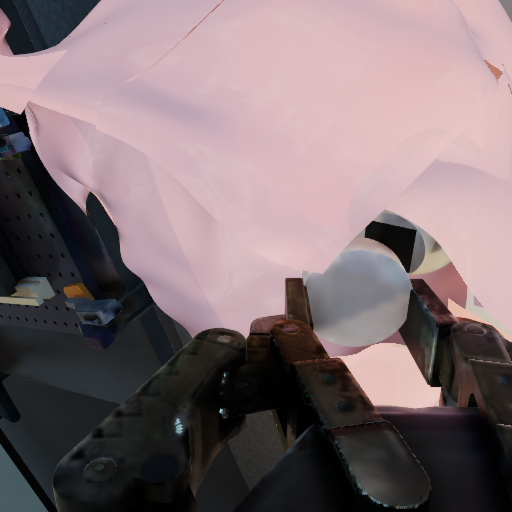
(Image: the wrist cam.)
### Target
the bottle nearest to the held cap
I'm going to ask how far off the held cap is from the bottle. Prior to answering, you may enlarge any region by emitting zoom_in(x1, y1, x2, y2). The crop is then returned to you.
zoom_in(250, 170, 470, 390)
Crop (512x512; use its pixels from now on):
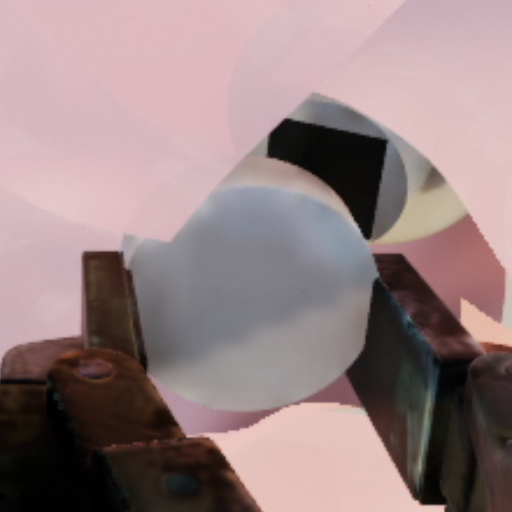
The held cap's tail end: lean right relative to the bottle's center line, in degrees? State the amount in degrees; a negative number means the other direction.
+21
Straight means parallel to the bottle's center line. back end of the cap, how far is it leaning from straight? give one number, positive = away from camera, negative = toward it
-19°
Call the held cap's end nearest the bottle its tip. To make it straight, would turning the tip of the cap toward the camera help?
Yes
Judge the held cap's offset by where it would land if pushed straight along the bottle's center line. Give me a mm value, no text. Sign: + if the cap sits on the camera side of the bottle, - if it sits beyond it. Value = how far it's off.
-2.4
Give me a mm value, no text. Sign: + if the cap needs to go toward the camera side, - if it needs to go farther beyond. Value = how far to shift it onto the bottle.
2.4
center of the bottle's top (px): (320, 178)
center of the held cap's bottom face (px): (238, 268)
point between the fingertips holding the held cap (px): (234, 308)
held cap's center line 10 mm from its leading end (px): (246, 297)
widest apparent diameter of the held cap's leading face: 245 px
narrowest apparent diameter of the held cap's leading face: 213 px
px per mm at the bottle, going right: 5.6
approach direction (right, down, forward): [0.51, -0.46, 0.73]
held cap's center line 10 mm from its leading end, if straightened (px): (215, 301)
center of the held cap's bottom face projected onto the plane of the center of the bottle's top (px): (300, 178)
